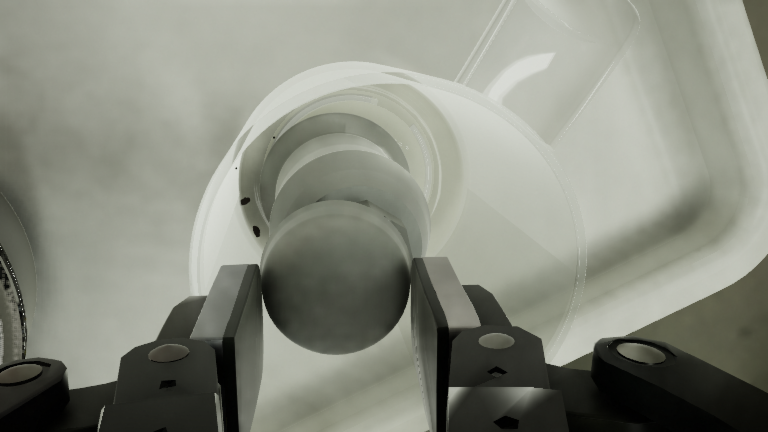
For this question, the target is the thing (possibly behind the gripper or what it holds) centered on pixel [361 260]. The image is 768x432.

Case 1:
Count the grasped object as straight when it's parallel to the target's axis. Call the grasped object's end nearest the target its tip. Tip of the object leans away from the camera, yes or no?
Yes

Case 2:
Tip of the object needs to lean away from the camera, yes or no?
No

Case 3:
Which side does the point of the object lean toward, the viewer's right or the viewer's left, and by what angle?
The viewer's right, 4°

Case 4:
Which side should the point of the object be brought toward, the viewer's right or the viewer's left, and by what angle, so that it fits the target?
The viewer's left, 4°

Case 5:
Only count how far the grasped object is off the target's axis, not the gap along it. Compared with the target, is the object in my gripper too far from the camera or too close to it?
It's too close to the camera.

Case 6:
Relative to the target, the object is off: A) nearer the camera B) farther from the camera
A

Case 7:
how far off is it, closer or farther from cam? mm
closer, 5.3 mm

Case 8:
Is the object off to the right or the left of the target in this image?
The left
